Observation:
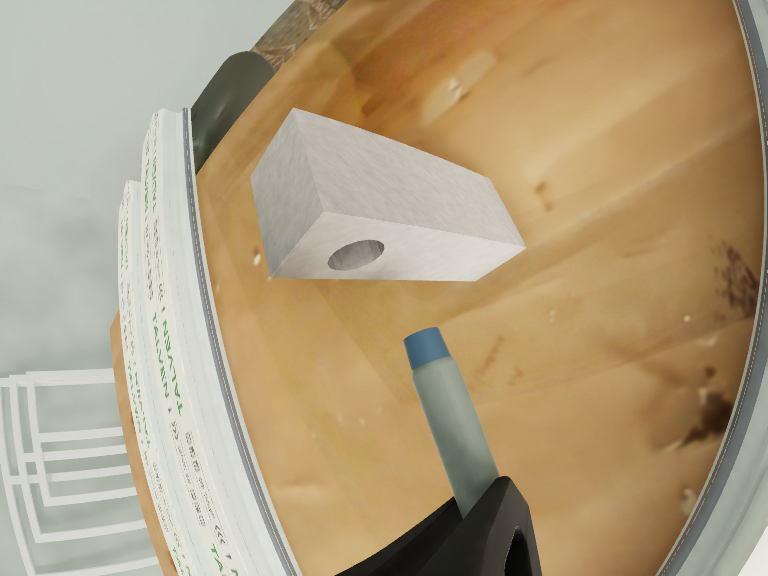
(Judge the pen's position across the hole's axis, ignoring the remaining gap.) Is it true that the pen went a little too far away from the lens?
Yes

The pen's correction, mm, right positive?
-9.9 mm

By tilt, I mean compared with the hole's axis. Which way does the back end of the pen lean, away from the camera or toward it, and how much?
Toward the camera, 2 degrees.

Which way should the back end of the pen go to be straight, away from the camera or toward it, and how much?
Away from the camera, 2 degrees.

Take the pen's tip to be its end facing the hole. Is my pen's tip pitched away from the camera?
Yes.
